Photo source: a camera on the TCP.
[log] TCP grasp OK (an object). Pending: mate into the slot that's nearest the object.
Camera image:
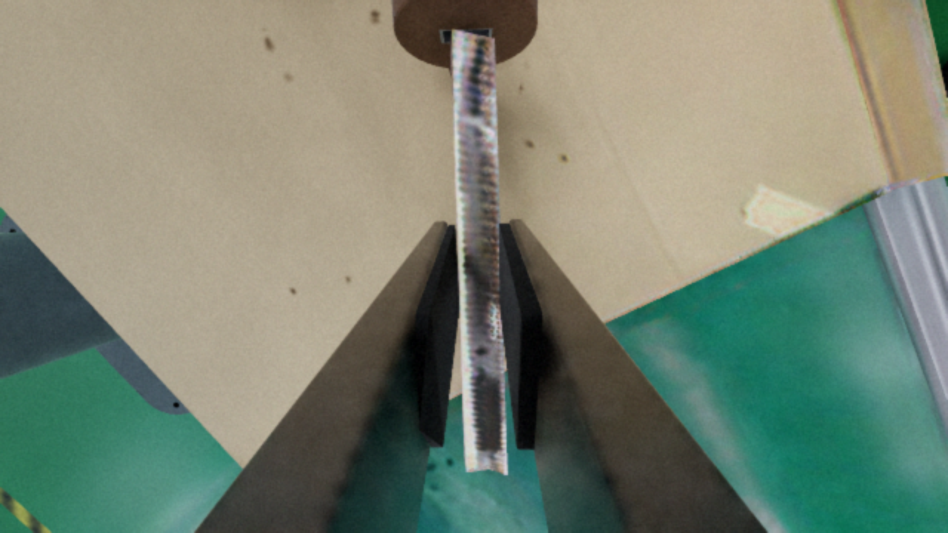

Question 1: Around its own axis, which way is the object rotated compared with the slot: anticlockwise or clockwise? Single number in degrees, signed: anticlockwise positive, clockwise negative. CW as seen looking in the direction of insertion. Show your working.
Across its leading end, its midline runs from (450, 34) to (492, 37)
Matched to the slot, that would run from (450, 36) to (493, 35)
So it's rolled about 10° clockwise
So: -10
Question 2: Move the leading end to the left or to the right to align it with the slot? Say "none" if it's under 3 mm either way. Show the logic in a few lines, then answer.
Leading end at (472, 35), slot at (465, 36)
Gap along the axis ≈ 3.7 mm
Pushed straight in, it lands at (471, 20)
Its miss has a component of 6.1 px to the right
Scale that way ≈ 3.43 px/mm
Offset = 6.1 / 3.43 = 1.8 mm
So: none
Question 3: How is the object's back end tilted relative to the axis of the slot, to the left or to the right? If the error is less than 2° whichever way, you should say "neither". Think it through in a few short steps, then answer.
Leading end at (472, 35)
50 mm back along its center line: (476, 215)
If it were straight, that would be at (477, 215)
The difference has a component of 1.0 px to the left
At about 3.23 px/mm, that's 1.0 / 3.23 = 0.3 mm
Its back end leans asin(0.3 / 50) = 0° that way
So: neither
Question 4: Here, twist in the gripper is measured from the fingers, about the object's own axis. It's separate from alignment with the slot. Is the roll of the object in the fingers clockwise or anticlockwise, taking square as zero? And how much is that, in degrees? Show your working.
Across its leading end, its midline runs from (450, 34) to (492, 37)
Square in the fingers, that would run from (450, 36) to (493, 34)
So it's rolled about 12° clockwise
So: 12° clockwise
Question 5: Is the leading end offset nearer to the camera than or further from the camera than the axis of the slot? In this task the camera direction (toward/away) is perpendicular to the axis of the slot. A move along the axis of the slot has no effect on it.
Nearer
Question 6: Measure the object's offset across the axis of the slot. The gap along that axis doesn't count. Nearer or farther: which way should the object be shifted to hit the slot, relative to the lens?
Farther
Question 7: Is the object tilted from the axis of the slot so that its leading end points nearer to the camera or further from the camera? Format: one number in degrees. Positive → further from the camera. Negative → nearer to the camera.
1
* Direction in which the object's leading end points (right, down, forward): [-0.03, -0.99, -0.16]
